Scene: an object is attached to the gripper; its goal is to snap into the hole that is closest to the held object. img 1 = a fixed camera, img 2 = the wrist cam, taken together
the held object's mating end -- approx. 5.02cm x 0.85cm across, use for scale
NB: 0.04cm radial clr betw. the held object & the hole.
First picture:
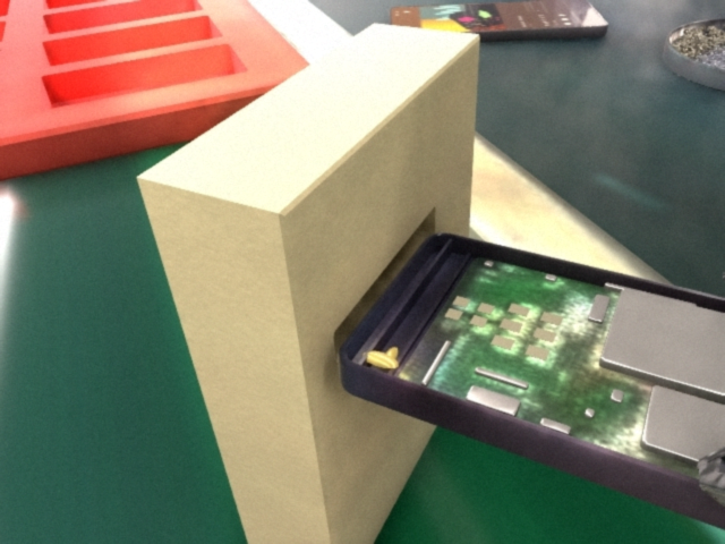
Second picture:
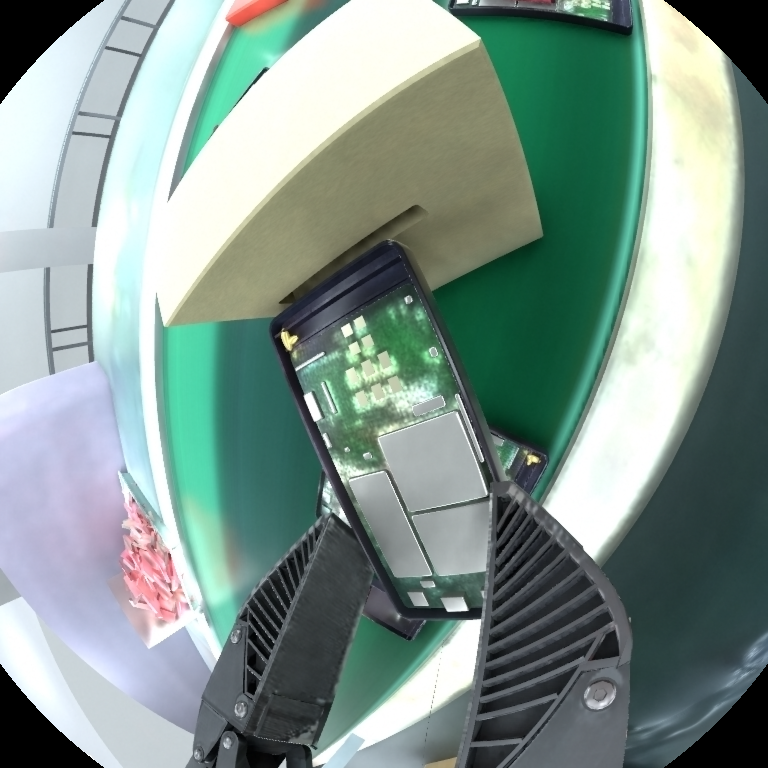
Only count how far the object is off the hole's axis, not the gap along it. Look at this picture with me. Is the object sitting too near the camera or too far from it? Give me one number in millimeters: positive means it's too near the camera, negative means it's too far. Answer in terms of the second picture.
-4 mm
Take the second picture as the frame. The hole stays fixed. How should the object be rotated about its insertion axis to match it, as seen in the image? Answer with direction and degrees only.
counterclockwise 2 degrees
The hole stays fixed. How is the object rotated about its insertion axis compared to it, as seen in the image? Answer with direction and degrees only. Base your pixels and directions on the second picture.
clockwise 2 degrees
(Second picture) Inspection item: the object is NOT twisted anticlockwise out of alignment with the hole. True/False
True
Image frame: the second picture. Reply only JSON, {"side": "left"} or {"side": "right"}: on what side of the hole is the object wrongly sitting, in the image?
{"side": "left"}
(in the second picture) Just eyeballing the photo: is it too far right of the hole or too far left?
It's too far left.
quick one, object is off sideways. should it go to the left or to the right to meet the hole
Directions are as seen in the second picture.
to the right
